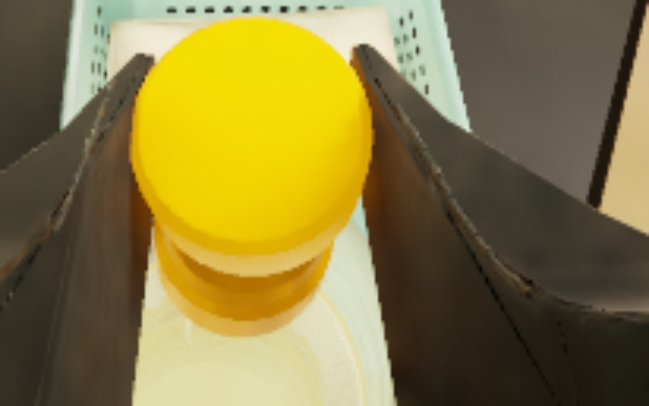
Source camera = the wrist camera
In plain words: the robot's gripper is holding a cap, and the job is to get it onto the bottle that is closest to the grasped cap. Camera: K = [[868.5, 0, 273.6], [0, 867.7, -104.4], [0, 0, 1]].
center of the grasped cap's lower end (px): (254, 157)
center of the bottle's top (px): (247, 207)
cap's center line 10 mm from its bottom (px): (251, 136)
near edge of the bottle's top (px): (234, 293)
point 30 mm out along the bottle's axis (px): (260, 121)
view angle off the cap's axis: 17 deg
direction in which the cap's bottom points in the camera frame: [0.01, 0.55, 0.84]
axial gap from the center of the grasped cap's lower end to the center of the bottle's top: 19 mm
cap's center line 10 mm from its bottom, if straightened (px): (258, 126)
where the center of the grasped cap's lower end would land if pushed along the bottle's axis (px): (246, 208)

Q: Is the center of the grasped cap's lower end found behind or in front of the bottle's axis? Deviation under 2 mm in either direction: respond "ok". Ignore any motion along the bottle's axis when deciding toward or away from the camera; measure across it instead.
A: ok

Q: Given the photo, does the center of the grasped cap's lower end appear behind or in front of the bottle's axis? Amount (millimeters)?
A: 0 mm

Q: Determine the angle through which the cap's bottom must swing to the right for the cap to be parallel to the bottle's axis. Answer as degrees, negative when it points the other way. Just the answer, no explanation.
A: -4

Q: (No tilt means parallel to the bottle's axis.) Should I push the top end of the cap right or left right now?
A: Right

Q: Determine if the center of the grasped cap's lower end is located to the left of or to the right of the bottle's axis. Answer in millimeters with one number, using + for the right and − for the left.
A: 0

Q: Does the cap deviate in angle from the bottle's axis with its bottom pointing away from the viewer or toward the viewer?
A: away
